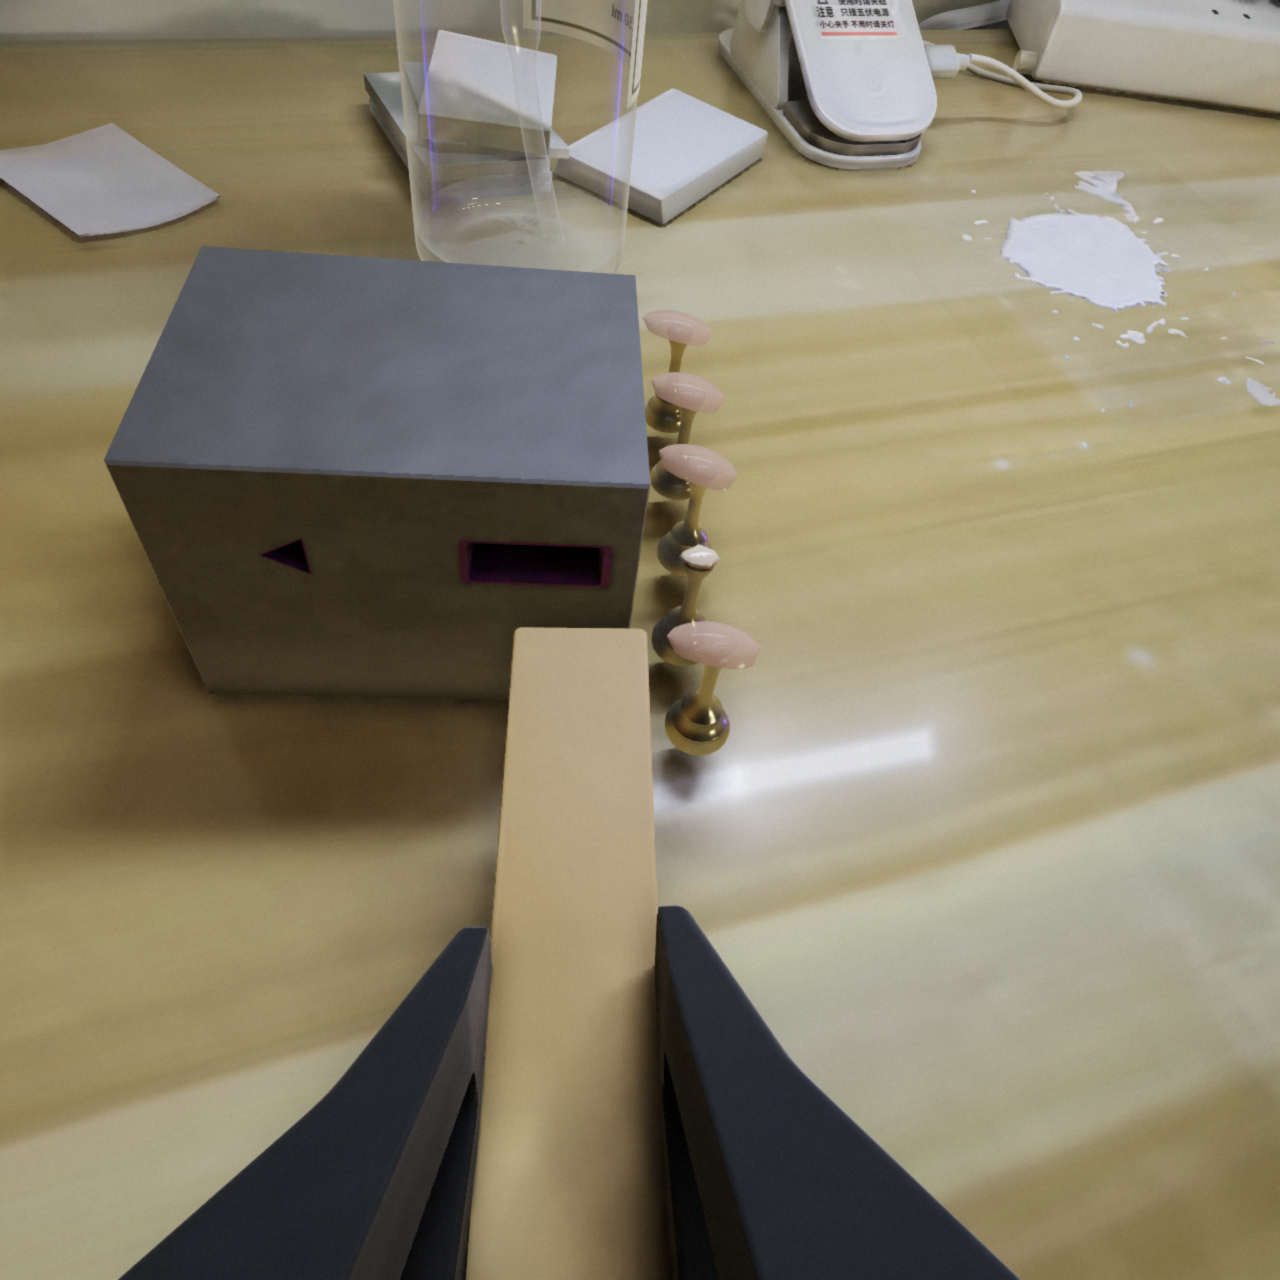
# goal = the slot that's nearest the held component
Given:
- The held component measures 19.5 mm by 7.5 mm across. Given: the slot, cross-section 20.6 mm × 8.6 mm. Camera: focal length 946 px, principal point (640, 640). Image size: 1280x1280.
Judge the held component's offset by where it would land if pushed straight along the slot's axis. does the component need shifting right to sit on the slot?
no
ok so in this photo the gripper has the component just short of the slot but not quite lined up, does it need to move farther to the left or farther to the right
farther to the left
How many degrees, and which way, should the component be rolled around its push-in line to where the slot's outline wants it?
3.0° clockwise.
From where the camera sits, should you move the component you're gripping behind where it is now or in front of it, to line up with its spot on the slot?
In front
